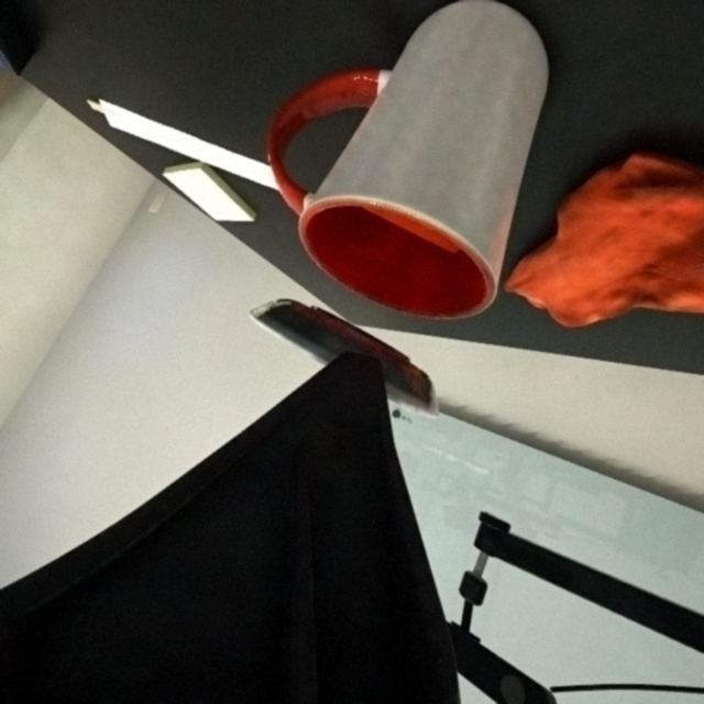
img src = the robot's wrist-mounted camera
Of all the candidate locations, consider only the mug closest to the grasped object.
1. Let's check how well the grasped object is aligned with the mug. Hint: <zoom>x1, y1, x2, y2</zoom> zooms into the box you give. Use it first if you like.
<zoom>240, 60, 640, 460</zoom>
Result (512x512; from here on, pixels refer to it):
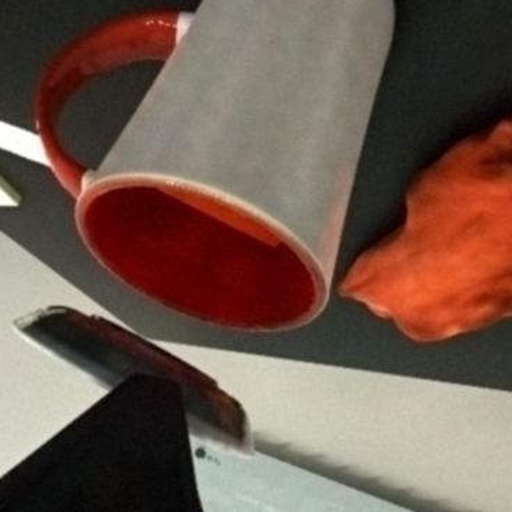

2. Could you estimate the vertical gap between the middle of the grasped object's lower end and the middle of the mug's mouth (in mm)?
31.6

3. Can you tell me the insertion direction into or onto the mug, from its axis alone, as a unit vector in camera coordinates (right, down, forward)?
[0.38, -0.91, 0.18]

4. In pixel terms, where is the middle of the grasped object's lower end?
(155, 348)

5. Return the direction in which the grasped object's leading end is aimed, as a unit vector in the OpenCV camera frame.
[0.48, -0.87, -0.02]

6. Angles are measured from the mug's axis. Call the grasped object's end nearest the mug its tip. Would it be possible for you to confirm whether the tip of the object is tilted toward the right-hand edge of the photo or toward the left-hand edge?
It is tilted toward the right-hand edge.

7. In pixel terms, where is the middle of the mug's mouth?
(192, 272)

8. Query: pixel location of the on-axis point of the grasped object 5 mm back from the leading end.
(148, 362)

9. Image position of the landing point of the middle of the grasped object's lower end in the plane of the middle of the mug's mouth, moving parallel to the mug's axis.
(190, 265)

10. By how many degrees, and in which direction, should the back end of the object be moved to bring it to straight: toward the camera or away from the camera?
12°, toward the camera

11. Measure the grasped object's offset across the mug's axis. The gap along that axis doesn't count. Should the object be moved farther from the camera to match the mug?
Yes
